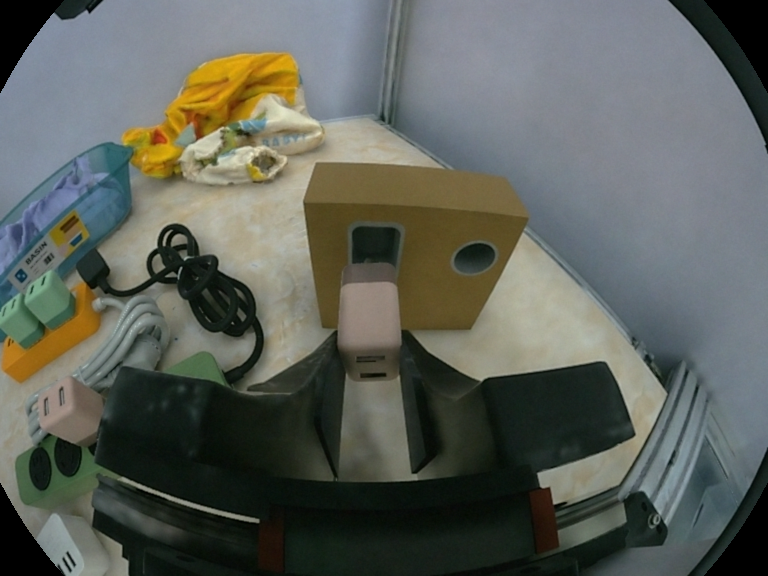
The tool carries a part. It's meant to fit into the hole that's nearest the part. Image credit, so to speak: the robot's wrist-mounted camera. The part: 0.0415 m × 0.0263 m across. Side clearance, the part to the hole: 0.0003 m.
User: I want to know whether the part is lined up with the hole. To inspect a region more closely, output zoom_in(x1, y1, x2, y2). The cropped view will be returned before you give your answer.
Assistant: zoom_in(240, 150, 500, 410)
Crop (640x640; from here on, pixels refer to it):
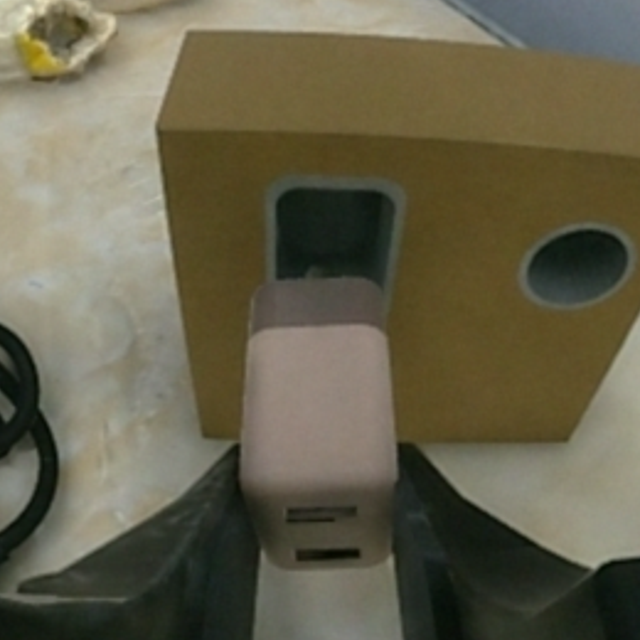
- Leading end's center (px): (321, 285)
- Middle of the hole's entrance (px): (331, 257)
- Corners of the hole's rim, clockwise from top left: (275, 186), (398, 191), (379, 317), (275, 314)
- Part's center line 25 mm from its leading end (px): (321, 372)
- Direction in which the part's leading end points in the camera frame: [-0.04, -0.78, 0.63]
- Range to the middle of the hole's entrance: 17.4 cm
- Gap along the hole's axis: 8.2 mm
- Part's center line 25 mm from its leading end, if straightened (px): (321, 372)
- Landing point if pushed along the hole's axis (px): (321, 260)

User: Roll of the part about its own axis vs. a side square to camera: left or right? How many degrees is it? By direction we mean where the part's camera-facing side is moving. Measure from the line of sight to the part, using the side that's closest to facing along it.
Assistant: 2.9 degrees left

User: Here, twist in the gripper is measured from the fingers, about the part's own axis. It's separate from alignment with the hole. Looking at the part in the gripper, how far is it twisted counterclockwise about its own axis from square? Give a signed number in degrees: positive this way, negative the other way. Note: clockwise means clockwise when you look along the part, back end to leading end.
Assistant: 0.6

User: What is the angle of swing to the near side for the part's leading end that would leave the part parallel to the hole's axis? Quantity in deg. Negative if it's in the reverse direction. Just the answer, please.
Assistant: -0.2

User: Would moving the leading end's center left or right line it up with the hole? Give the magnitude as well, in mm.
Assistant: 2.6 mm right

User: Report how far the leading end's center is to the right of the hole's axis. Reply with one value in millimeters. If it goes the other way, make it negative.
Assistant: -2.6

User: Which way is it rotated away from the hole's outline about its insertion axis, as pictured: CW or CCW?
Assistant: CCW

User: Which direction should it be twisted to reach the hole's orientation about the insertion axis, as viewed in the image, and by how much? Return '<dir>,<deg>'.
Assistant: clockwise,5.5

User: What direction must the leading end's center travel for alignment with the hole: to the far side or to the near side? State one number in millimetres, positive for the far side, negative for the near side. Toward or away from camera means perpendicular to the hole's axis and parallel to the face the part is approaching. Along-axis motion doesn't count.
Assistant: -1.1
